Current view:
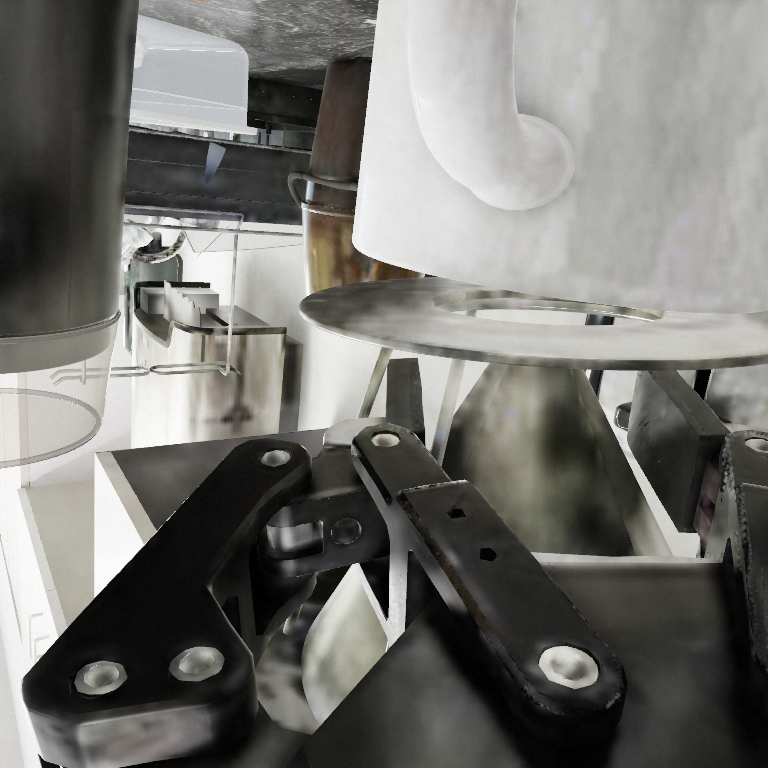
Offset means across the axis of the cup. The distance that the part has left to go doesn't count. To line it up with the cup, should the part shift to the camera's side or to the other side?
the camera's side

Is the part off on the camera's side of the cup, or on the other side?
the other side

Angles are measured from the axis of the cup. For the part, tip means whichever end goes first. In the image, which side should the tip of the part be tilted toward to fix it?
Right
